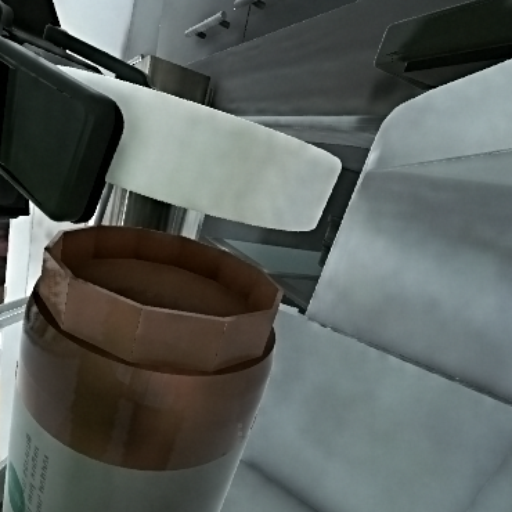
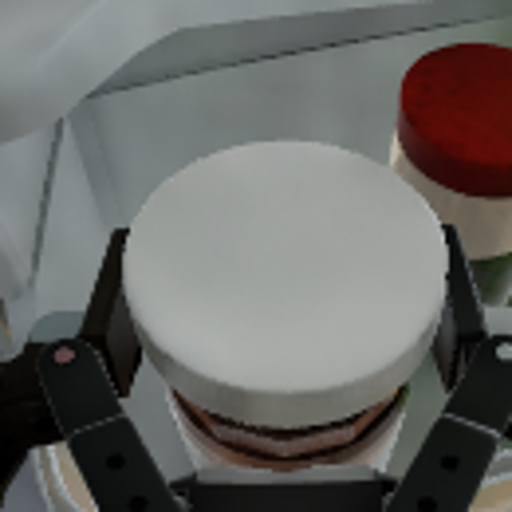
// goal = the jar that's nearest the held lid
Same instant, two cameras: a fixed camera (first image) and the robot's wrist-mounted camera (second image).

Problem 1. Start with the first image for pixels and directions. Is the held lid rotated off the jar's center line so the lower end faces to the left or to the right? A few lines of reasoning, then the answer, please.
Lower end at (179, 178)
10 mm back along its center line: (190, 141)
If it were straight, that would be at (188, 140)
The difference has a component of 2.2 px to the right
At about 3.83 px/mm, that's 2.2 / 3.83 = 0.6 mm
Its rear end leans asin(0.6 / 10) = 3° that way, so its lower end points to the left
=> Left

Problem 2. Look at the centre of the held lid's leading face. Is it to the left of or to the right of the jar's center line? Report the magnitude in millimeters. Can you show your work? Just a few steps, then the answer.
Lower end at (179, 178), jar at (169, 259)
Gap along the axis ≈ 22.7 mm
Pushed straight on, it lands at (161, 256)
Its miss has a component of 7.9 px to the left
Scale that way ≈ 3.45 px/mm
Offset = 7.9 / 3.45 = 2.3 mm
=> 2.3 mm left

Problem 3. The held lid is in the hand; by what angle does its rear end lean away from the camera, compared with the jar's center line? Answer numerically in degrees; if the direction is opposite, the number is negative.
-3

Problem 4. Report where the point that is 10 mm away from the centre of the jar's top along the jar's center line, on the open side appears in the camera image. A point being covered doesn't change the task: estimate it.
(177, 226)

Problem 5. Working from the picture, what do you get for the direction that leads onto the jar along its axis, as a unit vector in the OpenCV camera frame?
[-0.23, 0.92, 0.31]

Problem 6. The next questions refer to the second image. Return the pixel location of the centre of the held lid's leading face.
(286, 289)

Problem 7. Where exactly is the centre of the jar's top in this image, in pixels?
(286, 324)

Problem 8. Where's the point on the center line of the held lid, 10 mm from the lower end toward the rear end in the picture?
(285, 263)

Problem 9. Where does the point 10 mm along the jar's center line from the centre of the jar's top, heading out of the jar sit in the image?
(285, 306)

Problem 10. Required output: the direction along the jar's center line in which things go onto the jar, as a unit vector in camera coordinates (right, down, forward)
[0.00, 0.74, 0.67]

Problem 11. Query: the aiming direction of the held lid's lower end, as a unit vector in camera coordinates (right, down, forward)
[-0.01, 0.79, 0.61]

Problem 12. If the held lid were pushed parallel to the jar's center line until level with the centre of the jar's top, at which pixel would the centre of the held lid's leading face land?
(287, 333)
